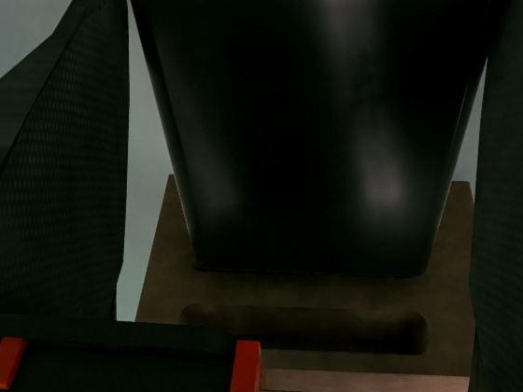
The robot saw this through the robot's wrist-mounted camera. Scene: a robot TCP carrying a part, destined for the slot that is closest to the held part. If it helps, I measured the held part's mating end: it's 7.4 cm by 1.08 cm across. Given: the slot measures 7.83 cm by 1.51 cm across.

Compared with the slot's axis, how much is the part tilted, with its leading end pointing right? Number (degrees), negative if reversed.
+1

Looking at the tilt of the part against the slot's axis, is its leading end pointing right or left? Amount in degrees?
1° right

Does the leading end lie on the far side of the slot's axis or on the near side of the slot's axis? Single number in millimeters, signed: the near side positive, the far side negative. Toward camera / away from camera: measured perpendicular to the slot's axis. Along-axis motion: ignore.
+7.4

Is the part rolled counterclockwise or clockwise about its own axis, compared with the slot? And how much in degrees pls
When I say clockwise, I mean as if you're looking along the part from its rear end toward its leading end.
1° clockwise

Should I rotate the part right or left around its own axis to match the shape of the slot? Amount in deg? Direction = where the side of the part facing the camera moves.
1° right

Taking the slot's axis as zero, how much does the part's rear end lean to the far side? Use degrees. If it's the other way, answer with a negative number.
0

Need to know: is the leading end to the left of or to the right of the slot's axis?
Right
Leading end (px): (309, 263)
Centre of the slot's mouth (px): (303, 256)
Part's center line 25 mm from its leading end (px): (310, 214)
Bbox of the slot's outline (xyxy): [187, 235, 421, 278]
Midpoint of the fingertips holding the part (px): (311, 26)
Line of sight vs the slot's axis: 36°
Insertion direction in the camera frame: [0.02, 0.63, 0.78]
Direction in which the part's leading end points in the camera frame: [0.04, 0.63, 0.78]
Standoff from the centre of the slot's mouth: 6.2 mm
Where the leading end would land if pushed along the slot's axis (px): (309, 274)
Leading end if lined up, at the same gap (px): (304, 245)
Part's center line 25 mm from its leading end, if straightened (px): (311, 214)
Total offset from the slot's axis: 7.7 mm
